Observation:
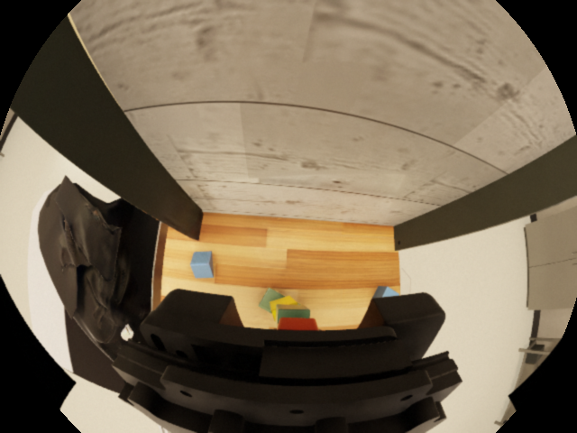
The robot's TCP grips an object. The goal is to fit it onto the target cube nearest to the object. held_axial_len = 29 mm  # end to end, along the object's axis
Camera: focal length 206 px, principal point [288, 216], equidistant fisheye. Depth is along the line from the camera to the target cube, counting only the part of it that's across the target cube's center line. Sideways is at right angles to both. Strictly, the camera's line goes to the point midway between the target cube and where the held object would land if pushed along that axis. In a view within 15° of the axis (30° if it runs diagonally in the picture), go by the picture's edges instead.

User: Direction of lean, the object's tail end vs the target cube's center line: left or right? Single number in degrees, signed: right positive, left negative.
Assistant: -10
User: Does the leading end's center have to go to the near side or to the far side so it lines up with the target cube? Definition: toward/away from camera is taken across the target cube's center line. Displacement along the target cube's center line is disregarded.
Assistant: near side
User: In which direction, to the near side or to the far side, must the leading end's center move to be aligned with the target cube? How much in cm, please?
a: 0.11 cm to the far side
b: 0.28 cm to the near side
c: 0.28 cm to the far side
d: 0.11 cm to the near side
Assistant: b
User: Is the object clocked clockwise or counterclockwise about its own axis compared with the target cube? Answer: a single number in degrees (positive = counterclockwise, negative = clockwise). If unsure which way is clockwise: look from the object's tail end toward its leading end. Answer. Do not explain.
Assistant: 1
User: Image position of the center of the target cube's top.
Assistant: [293, 324]
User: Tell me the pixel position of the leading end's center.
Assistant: [297, 333]
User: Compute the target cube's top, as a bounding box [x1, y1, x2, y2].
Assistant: [276, 309, 310, 339]
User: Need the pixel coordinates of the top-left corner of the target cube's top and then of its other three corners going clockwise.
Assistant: [278, 309], [310, 309], [308, 339], [276, 339]
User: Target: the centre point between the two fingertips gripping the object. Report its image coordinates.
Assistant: [295, 333]
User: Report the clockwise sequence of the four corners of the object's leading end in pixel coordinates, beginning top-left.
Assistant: [279, 316], [316, 317], [314, 349], [278, 348]
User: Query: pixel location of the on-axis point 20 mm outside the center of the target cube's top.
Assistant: [297, 331]
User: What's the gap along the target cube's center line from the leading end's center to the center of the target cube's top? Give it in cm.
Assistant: Can't tell exactly at this size: roughly 0.50 to 2.50 cm. A closer look would help.
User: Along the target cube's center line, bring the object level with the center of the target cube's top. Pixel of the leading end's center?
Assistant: [293, 328]
